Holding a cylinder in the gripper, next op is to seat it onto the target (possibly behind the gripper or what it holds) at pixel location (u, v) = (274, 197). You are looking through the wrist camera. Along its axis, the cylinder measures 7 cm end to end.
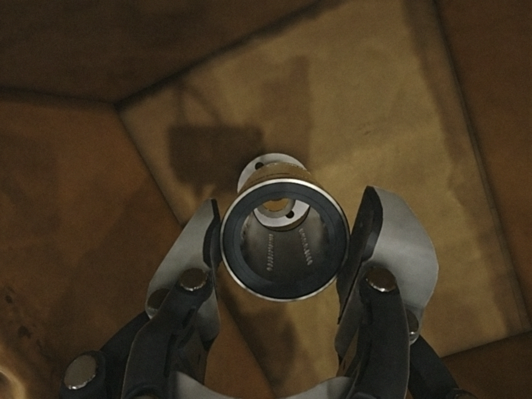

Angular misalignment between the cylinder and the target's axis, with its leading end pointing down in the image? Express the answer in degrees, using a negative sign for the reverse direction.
3

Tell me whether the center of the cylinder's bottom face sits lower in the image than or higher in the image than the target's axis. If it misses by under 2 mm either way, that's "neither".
neither

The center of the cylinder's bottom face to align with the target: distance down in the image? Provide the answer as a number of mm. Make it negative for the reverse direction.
-0.6

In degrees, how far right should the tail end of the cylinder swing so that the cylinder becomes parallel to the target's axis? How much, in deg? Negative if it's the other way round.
-1

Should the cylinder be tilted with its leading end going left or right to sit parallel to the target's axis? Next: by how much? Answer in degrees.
Right, 1°
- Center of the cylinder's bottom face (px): x=280, y=203
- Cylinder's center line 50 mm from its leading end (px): x=282, y=227

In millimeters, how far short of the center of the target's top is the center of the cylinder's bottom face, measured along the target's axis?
Can't tell exactly from nearly end-on: about 4 to 25 mm. A look from the side would settle it.
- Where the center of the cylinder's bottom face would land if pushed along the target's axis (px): x=280, y=198
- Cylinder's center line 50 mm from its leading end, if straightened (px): x=281, y=232
